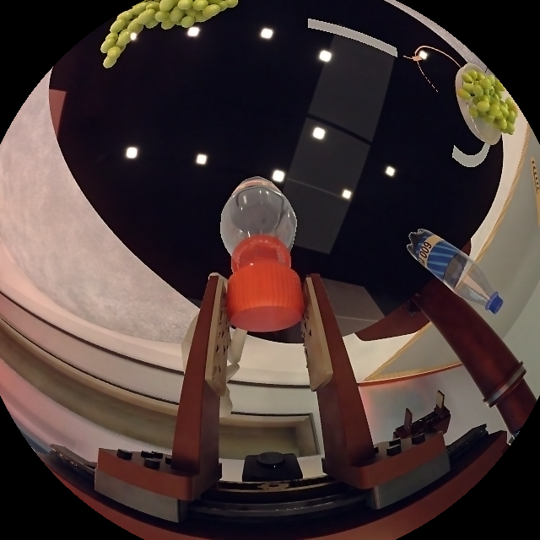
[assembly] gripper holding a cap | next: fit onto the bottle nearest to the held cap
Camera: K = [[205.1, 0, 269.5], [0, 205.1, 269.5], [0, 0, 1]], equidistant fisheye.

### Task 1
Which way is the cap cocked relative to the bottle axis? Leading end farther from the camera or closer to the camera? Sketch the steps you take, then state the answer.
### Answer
Leading end at (263, 285)
10 mm back along its center line: (265, 306)
If it were straight, that would be at (265, 300)
The difference has a component of 8.3 px farther from the camera
At about 1.99 px/mm, that's 8.3 / 1.99 = 4.2 mm
Its tail end leans asin(4.2 / 10) = 25° that way, so its leading end points closer to the camera
Answer: closer
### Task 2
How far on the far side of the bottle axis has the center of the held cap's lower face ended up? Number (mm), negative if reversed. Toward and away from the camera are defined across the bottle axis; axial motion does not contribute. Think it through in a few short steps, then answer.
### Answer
Leading end at (263, 285), bottle at (262, 280)
Gap along the axis ≈ 7.7 mm
Pushed straight on, it lands at (263, 275)
Its miss has a component of 5.2 px closer to the camera
Scale that way ≈ 1.86 px/mm
Offset = 5.2 / 1.86 = 2.8 mm
Answer: -2.8
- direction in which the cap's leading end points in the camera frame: [-0.07, -0.81, 0.58]
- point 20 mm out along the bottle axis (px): (264, 309)
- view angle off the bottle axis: 33°
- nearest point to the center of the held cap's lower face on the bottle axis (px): (263, 290)
